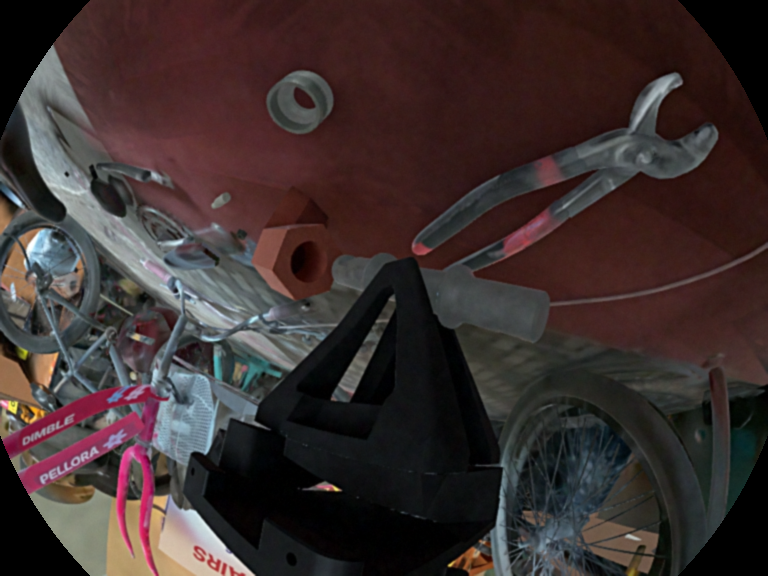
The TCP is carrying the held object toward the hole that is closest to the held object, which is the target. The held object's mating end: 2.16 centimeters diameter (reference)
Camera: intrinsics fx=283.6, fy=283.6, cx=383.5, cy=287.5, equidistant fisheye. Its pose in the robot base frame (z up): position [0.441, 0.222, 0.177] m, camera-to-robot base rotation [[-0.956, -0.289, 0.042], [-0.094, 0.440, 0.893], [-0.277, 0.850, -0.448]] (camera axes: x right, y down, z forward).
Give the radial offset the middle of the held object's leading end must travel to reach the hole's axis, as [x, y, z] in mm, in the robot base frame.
[6.5, -5.8, 3.8]

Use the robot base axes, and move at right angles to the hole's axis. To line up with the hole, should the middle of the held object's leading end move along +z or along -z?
+z

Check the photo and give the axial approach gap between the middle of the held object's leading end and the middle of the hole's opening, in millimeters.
22.2 mm

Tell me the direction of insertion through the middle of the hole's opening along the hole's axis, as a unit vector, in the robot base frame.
[0.73, 0.62, -0.29]

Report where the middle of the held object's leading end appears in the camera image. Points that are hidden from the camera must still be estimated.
(343, 269)

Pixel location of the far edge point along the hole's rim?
(326, 266)

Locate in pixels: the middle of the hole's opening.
(309, 262)

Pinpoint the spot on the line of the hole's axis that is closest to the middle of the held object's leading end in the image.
(328, 266)

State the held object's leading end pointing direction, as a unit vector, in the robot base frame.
[0.73, 0.62, -0.29]

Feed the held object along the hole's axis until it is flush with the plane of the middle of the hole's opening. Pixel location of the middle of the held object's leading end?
(322, 264)

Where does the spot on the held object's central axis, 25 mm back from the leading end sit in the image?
(373, 276)

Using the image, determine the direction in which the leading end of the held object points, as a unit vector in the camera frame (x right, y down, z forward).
[-0.68, -0.18, 0.71]

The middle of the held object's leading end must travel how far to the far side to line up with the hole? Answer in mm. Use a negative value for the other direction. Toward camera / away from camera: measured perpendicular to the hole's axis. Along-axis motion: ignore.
-9.5

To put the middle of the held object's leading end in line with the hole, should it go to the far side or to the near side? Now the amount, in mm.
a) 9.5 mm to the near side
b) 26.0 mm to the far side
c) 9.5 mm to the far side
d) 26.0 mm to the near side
a

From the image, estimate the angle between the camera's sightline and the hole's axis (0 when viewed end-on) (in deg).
28°
